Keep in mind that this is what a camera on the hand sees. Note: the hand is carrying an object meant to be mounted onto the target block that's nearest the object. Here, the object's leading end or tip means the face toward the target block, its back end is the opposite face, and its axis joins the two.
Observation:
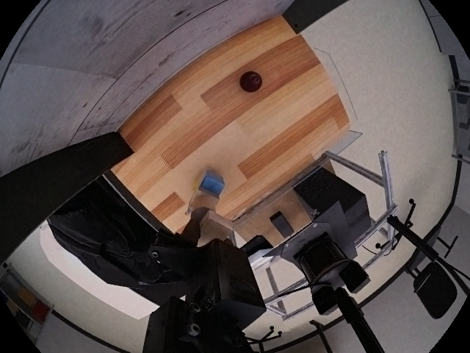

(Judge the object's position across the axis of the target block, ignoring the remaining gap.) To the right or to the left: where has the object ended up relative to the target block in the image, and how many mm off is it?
To the right, 4.1 mm
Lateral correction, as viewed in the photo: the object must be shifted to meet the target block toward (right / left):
Left
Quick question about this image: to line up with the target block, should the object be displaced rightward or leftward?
It should be displaced leftward.
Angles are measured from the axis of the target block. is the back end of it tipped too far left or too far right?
left
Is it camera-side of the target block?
No.
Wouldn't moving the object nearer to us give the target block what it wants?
Yes
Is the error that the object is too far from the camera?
Yes
